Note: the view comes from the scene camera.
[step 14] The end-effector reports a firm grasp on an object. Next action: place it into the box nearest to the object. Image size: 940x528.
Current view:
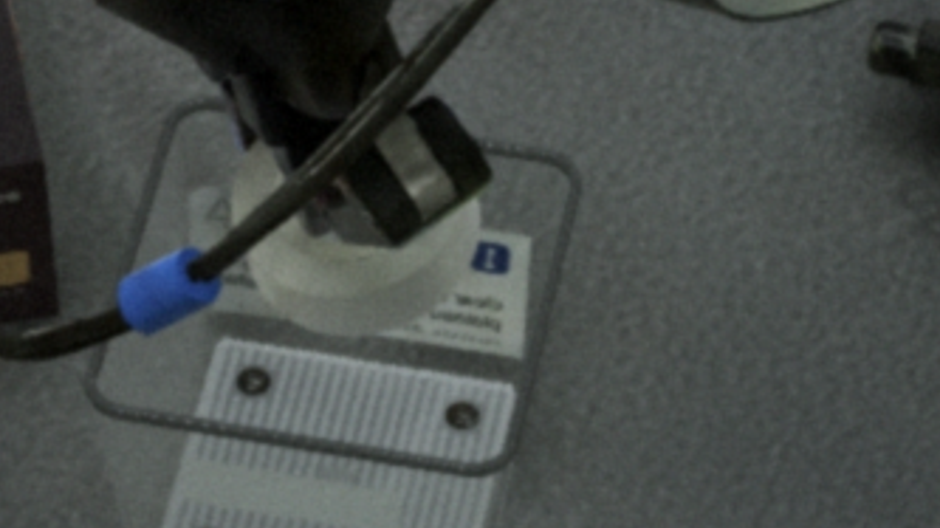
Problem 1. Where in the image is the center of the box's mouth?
(337, 277)
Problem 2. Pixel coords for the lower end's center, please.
(364, 234)
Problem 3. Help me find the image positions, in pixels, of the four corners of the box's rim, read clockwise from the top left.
(181, 96), (578, 159), (501, 467), (86, 399)
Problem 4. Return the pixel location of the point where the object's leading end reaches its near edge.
(367, 337)
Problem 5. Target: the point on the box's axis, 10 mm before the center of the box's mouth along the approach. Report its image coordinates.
(337, 248)
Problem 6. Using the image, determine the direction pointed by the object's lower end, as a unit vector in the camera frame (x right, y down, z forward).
[0.18, 0.48, 0.86]
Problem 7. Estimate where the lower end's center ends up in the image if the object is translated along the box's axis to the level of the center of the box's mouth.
(363, 258)
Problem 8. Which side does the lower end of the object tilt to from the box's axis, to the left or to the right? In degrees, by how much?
11 degrees right
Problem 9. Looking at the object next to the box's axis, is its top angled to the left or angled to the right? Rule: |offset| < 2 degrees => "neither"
left
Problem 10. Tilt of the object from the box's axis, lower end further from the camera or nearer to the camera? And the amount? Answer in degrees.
11 degrees further
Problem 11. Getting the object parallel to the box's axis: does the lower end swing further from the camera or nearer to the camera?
nearer
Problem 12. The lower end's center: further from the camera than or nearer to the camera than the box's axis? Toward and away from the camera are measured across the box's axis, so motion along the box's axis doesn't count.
further
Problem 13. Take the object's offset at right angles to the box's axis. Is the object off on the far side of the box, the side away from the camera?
Yes
